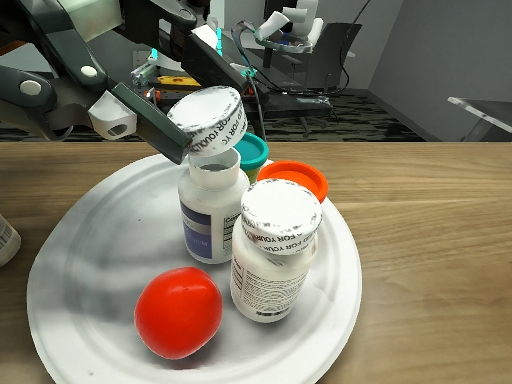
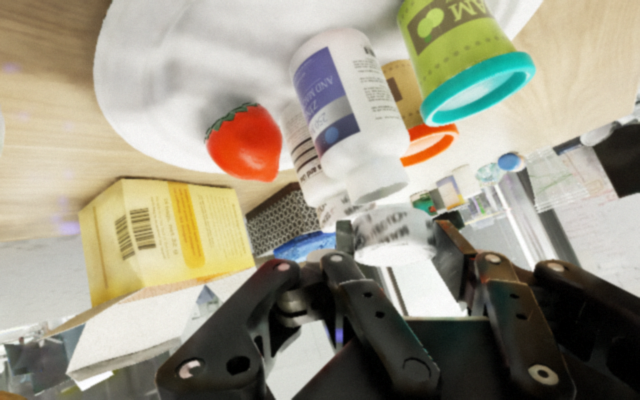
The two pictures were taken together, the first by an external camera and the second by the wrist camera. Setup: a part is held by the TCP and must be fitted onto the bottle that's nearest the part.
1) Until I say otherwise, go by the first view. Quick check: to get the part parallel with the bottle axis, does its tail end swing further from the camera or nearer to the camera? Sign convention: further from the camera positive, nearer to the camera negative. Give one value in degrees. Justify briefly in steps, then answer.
Leading end at (214, 134)
10 mm back along its center line: (207, 118)
If it were straight, that would be at (214, 117)
The difference has a component of 0.9 px nearer to the camera
At about 0.86 px/mm, that's 0.9 / 0.86 = 1.0 mm
Its tail end leans asin(1.0 / 10) = 6° that way, so its leading end points further from the camera
Final answer: 6

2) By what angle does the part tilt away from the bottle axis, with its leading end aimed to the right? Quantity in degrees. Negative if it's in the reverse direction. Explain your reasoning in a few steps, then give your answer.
Leading end at (214, 134)
10 mm back along its center line: (207, 118)
If it were straight, that would be at (214, 117)
The difference has a component of 7.0 px to the left
At about 1.97 px/mm, that's 7.0 / 1.97 = 3.6 mm
Its tail end leans asin(3.6 / 10) = 21° that way, so its leading end points to the right
Final answer: 21
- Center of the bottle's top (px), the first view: (214, 156)
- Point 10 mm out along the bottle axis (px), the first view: (214, 141)
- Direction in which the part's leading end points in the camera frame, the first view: [0.24, 0.62, 0.75]
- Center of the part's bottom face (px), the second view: (391, 221)
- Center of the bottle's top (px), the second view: (380, 194)
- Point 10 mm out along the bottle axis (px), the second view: (388, 213)
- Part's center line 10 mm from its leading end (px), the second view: (392, 241)
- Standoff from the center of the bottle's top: 14.2 mm
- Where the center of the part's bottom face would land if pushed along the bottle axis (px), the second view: (380, 194)
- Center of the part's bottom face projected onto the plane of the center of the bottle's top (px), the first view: (214, 156)

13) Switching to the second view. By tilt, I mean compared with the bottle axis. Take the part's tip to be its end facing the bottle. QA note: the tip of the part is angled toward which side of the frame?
Right

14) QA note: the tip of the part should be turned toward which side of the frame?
Left
